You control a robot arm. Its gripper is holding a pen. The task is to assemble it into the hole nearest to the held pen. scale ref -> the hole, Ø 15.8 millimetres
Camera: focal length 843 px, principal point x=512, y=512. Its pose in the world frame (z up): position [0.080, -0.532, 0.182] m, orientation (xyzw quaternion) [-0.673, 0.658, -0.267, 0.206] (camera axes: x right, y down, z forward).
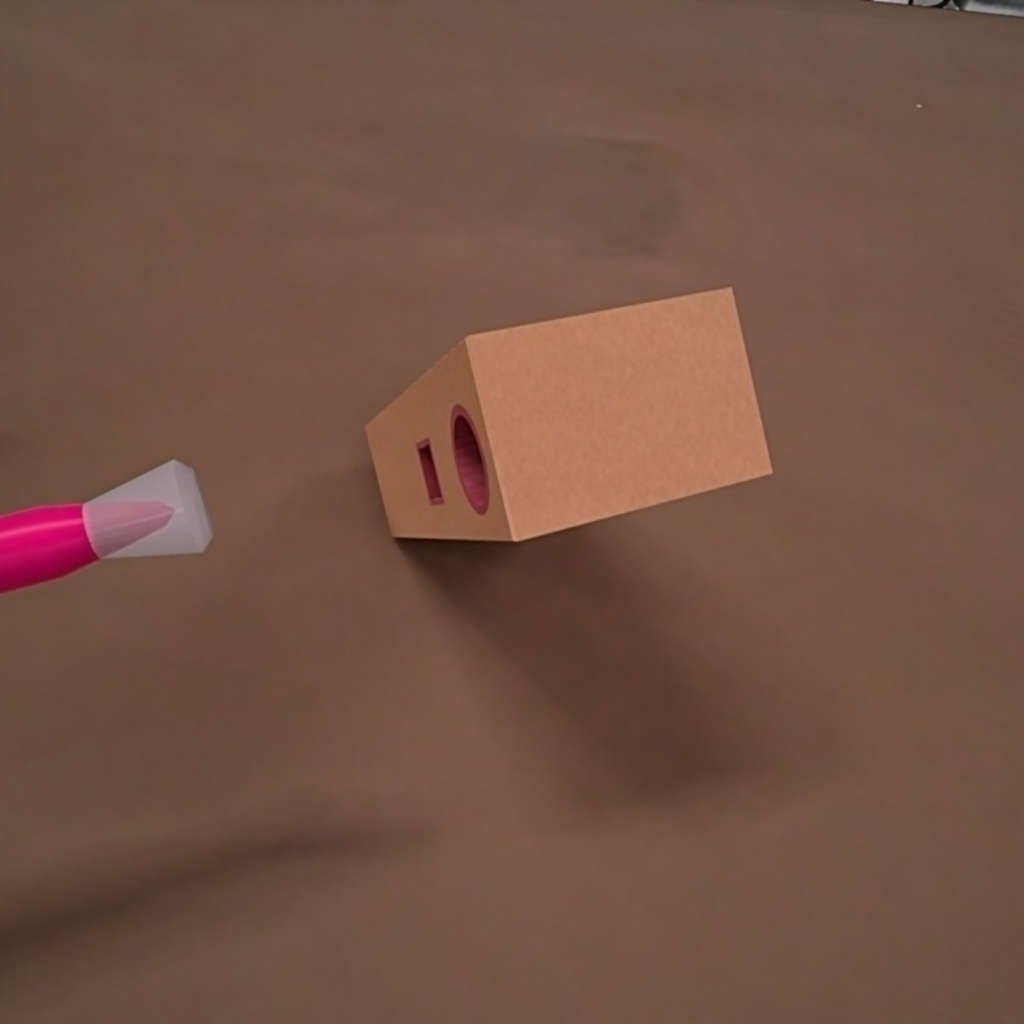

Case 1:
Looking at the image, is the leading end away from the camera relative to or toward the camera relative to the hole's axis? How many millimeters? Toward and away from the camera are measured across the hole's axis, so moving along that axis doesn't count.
0.9 mm toward
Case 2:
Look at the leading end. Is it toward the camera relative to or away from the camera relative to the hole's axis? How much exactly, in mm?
0.9 mm toward
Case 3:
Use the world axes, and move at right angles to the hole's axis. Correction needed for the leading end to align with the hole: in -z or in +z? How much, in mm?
2.5 mm -z
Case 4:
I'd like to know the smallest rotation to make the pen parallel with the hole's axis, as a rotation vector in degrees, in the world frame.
[4, 1, 1]
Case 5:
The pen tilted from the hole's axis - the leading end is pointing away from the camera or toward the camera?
Toward
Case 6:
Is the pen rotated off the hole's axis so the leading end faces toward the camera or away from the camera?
Toward
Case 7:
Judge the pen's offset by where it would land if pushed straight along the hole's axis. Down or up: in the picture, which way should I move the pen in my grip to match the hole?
down
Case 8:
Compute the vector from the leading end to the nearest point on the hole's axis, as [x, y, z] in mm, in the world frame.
[-1.5, -0.6, -2.5]
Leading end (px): x=202, y=503
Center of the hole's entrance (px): x=469, y=460
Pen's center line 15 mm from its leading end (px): x=100, y=529
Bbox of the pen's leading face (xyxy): [188, 459, 215, 546]
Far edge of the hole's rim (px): x=457, y=462
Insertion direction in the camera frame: [0.92, -0.24, 0.30]
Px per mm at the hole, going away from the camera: 1.5
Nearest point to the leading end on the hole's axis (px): x=207, y=520
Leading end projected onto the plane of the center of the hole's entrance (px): x=466, y=443
